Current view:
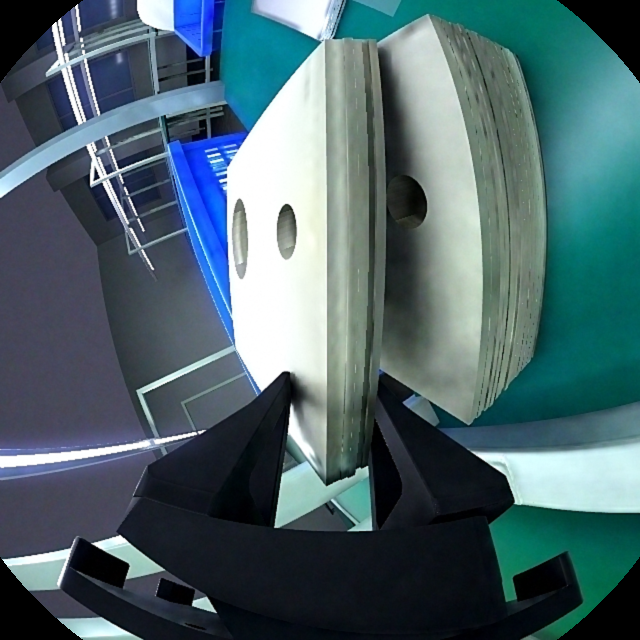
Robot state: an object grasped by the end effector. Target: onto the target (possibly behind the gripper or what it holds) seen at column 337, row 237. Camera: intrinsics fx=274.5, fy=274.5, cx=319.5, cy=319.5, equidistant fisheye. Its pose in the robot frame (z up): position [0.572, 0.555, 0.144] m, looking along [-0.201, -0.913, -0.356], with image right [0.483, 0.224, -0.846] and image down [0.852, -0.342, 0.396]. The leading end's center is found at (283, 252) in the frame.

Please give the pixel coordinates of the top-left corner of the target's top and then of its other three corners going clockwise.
(256, 143), (428, 12), (469, 426), (305, 321)
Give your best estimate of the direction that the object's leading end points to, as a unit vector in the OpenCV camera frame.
[0.89, -0.13, 0.44]
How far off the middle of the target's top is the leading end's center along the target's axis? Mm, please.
25.9 mm
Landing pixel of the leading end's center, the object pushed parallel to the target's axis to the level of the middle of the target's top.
(322, 239)
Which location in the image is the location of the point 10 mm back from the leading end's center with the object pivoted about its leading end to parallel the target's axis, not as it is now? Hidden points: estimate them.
(267, 258)
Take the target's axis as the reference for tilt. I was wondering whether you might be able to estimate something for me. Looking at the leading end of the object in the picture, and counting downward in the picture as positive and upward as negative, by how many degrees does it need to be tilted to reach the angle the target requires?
-16°
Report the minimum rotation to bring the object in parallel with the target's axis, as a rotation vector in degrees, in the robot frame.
[9, 13, 0]
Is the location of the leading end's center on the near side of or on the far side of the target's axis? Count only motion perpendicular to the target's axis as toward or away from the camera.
Far side
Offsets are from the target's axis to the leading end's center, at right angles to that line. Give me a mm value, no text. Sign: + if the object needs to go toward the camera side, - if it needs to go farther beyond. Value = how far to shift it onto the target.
18.0
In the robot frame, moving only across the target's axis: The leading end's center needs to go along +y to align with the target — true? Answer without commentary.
Yes
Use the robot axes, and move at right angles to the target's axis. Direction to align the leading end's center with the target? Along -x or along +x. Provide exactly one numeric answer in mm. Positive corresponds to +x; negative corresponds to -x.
9.7
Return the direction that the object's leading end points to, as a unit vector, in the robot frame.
[0.22, -0.16, -0.96]
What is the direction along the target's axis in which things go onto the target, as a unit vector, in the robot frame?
[0.00, 0.00, -1.00]
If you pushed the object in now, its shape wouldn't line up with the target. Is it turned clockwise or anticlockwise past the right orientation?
It's turned anticlockwise past it.
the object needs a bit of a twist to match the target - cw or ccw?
cw
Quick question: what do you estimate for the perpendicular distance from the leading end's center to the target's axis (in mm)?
18.0 mm
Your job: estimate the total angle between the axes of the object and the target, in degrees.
16 degrees
